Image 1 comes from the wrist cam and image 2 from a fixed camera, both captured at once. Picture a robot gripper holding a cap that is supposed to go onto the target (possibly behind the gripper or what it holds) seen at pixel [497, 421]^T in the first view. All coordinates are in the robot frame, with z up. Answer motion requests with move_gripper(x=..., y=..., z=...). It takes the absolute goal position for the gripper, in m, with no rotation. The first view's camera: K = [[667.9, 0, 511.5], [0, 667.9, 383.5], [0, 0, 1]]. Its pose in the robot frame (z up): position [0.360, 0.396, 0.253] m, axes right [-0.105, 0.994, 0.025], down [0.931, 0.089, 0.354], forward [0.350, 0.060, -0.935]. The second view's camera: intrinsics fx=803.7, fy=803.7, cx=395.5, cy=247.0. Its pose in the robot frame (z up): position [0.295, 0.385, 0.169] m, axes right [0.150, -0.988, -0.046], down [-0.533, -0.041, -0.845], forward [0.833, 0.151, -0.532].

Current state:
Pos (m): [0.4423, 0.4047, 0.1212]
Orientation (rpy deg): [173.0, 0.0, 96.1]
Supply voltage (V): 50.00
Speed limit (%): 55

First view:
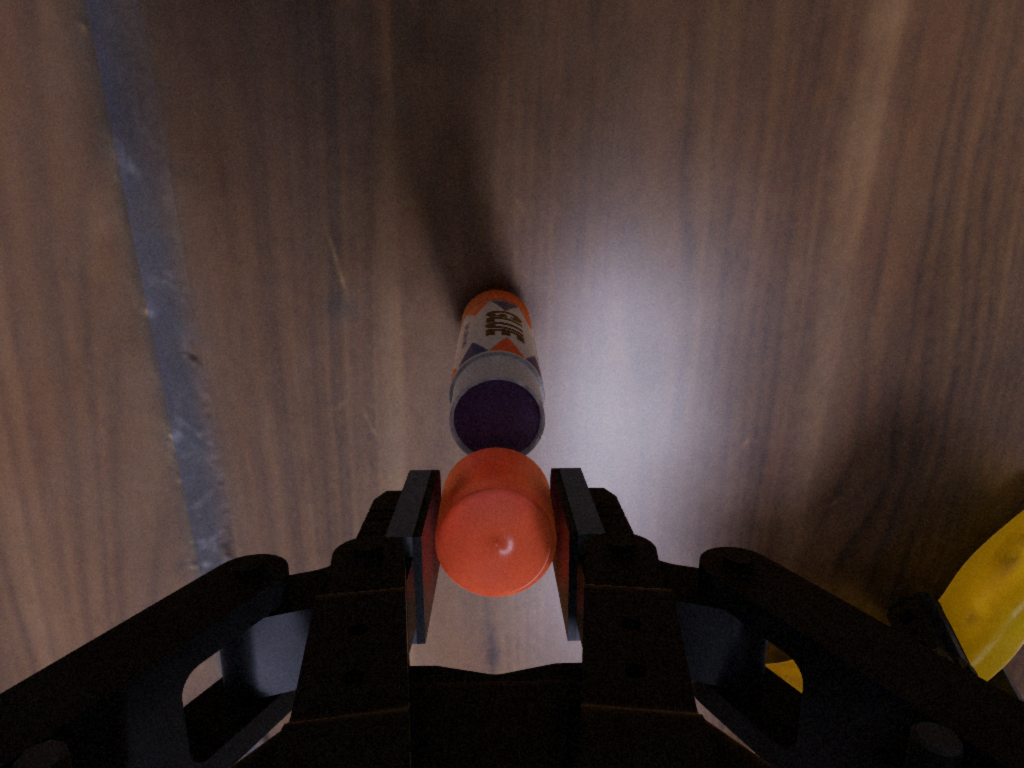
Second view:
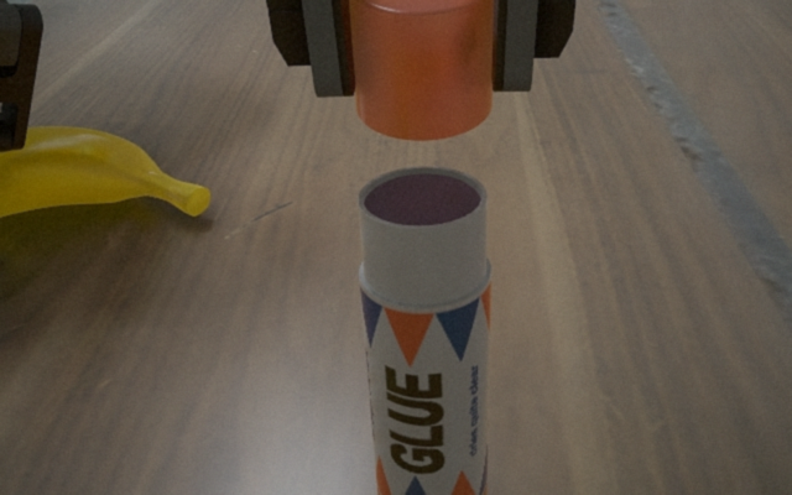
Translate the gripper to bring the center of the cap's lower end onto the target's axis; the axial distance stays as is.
move_gripper(x=0.4265, y=0.4035, z=0.1212)
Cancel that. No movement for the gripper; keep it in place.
move_gripper(x=0.4423, y=0.4047, z=0.1212)
